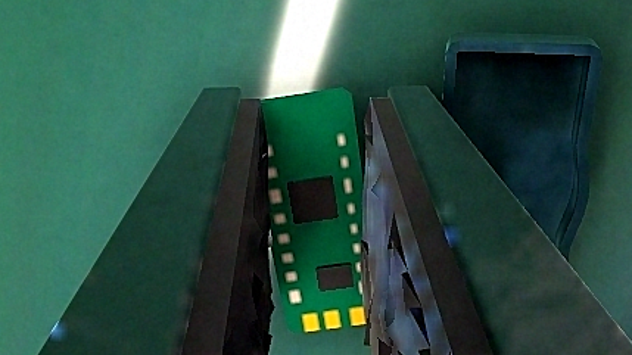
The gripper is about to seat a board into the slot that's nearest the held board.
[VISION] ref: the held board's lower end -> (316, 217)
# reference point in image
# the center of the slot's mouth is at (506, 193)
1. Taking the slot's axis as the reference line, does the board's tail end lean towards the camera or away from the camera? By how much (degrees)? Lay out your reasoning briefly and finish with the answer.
Leading end at (316, 217)
10 mm back along its center line: (319, 266)
If it were straight, that would be at (298, 262)
The difference has a component of 1.2 px away from the camera
At about 8.8 px/mm, that's 1.2 / 8.8 = 0.1 mm
Its tail end leans asin(0.1 / 10) = 1° that way, so its leading end points towards the camera
Answer: 1° away
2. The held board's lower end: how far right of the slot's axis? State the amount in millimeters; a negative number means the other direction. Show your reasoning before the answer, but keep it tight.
Leading end at (316, 217), slot at (506, 193)
Gap along the axis ≈ 4.7 mm
Pushed straight in, it lands at (324, 199)
Its miss has a component of 179.4 px left
Scale that way ≈ 9.0 px/mm
Offset = 179.4 / 9.0 = 19.9 mm
Answer: -19.9
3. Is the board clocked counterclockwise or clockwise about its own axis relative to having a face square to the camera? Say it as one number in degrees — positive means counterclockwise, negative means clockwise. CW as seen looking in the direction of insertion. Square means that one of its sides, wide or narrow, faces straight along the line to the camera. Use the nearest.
6
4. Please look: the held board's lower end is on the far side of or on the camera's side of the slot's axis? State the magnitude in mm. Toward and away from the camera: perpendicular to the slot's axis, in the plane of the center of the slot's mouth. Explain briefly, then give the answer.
Leading end at (316, 217), slot at (506, 193)
Gap along the axis ≈ 4.7 mm
Pushed straight in, it lands at (324, 199)
Its miss has a component of 31.3 px away from the camera
Scale that way ≈ 8.07 px/mm
Offset = 31.3 / 8.07 = 3.9 mm
Answer: 3.9 mm to the far side
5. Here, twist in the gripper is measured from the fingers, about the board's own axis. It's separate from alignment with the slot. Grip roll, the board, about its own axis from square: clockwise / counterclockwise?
Counterclockwise
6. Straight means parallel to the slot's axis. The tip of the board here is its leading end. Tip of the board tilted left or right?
Left
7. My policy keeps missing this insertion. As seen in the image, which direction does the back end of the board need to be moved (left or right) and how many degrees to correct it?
Left, 12 degrees
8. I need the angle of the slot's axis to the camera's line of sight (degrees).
25
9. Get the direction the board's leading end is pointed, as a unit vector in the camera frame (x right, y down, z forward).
[-0.02, -0.46, 0.89]
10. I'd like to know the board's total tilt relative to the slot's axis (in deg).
12
